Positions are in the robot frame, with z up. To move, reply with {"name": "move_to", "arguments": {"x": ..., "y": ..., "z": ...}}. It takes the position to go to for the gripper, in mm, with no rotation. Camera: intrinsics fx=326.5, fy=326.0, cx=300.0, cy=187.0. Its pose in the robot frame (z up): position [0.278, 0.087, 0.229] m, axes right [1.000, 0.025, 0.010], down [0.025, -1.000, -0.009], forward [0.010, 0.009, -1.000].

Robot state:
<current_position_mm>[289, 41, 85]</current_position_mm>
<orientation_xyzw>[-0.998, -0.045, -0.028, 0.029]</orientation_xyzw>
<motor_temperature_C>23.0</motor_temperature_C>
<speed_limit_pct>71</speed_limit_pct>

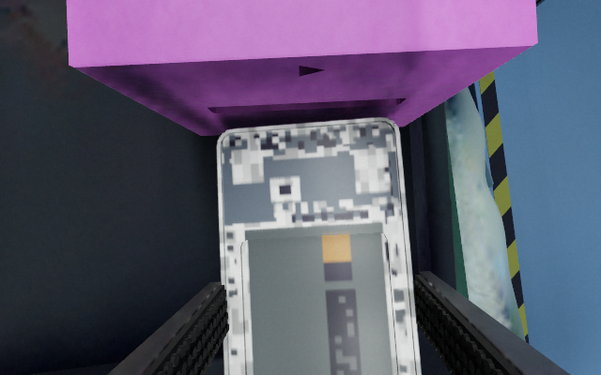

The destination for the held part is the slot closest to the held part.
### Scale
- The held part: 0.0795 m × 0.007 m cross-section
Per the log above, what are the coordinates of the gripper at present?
[289, 41, 85]
